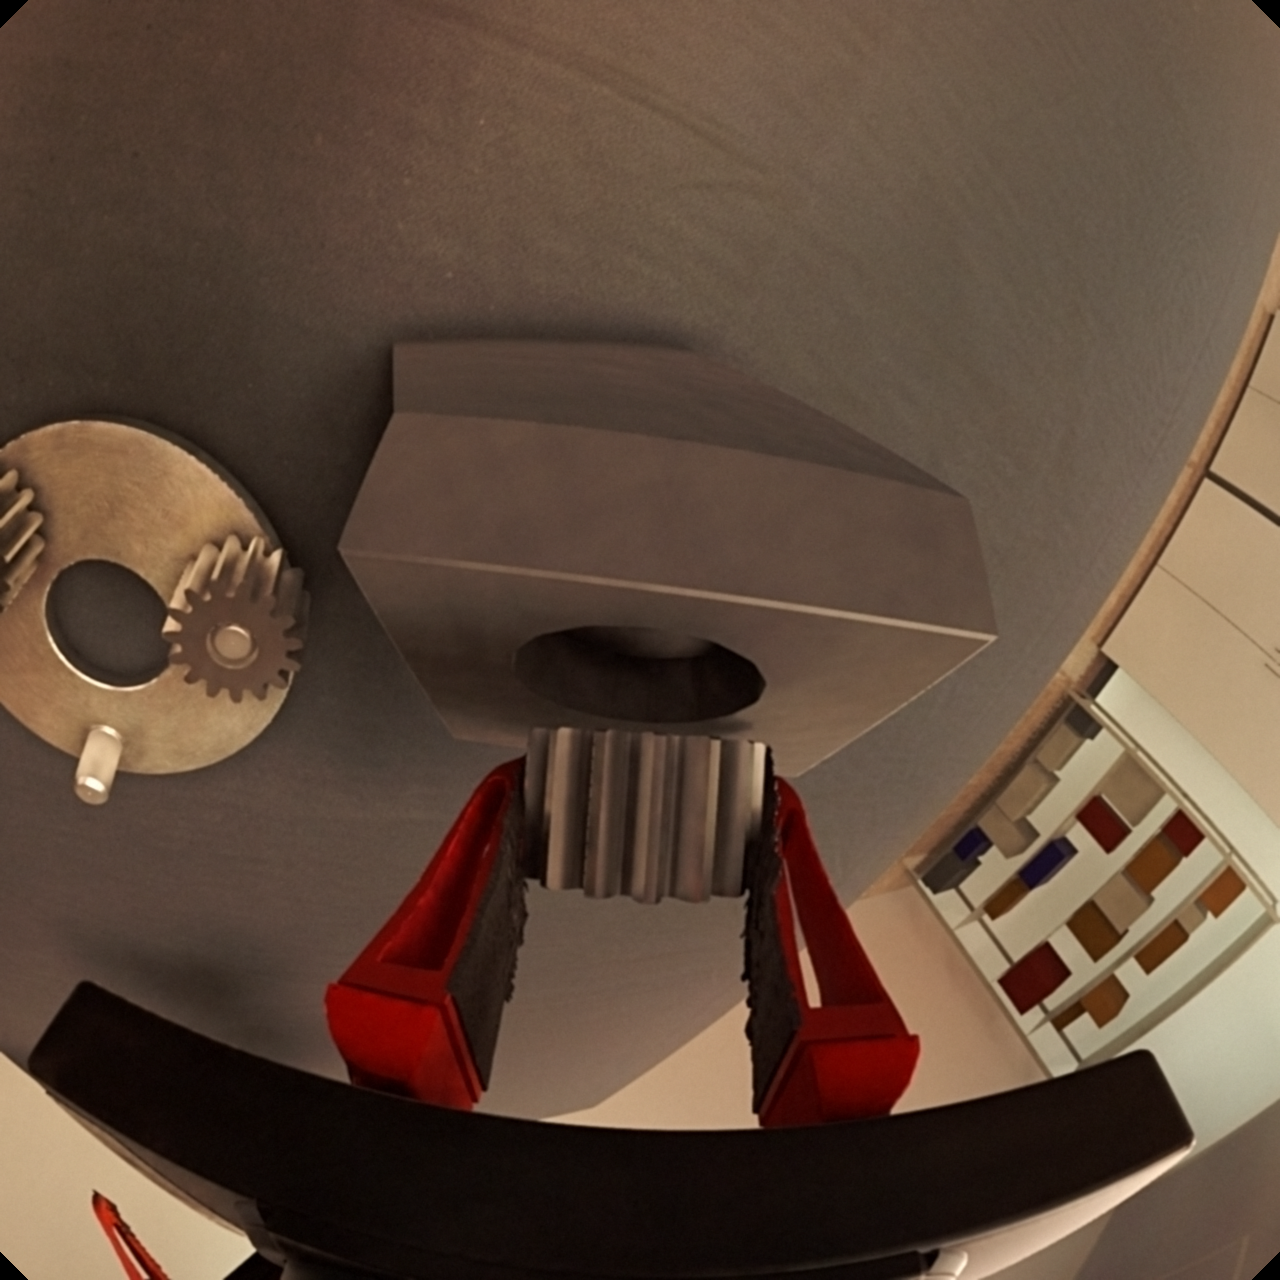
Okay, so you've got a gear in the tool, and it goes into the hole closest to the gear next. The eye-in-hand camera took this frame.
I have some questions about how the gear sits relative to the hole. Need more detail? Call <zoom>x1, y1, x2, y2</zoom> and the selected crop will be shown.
<zoom>410, 560, 860, 1010</zoom>
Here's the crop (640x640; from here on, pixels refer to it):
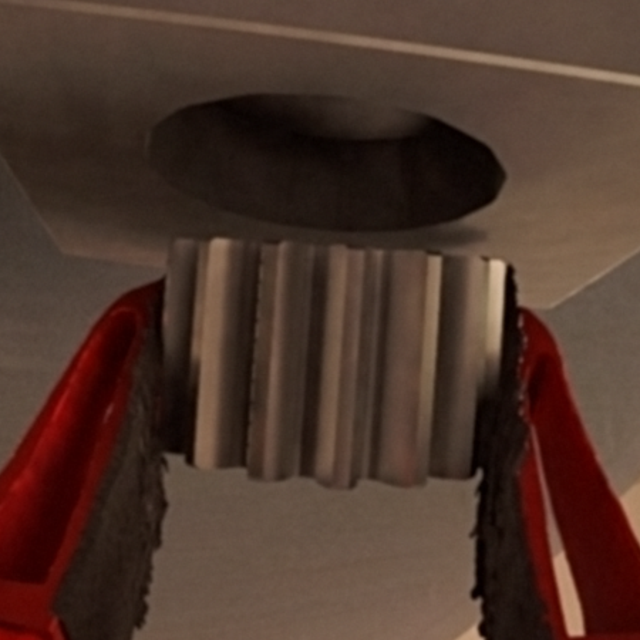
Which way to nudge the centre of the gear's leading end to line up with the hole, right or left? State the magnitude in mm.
left, 3 mm
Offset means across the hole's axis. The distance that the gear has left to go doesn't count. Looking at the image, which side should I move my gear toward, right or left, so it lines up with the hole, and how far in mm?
Left, 3 mm
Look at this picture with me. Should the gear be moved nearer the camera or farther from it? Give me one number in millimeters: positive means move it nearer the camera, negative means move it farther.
+3 mm
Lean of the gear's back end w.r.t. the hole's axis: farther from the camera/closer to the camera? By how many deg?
farther, 13.1°
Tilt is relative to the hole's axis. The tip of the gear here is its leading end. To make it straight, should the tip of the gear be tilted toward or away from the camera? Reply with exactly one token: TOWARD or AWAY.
AWAY
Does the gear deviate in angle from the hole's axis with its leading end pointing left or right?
left
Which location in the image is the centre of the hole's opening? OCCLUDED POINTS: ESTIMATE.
(323, 175)
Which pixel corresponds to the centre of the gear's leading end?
(336, 254)
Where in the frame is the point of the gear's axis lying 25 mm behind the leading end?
(322, 449)
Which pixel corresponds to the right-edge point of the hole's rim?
(502, 191)
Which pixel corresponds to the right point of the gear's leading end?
(501, 263)
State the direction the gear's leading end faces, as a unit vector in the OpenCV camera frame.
[0.07, -0.98, 0.21]
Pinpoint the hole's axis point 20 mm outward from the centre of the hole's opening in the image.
(308, 330)
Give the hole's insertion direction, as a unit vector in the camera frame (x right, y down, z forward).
[0.09, -0.90, 0.43]
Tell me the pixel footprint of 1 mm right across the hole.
7.9
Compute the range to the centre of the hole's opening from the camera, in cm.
11.0 cm
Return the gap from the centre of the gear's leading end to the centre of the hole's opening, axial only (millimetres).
9 mm
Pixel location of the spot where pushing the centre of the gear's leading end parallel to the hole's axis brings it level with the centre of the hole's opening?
(342, 186)
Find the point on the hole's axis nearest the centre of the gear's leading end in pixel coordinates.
(316, 245)
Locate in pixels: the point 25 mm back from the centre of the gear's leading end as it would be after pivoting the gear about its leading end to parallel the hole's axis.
(317, 452)
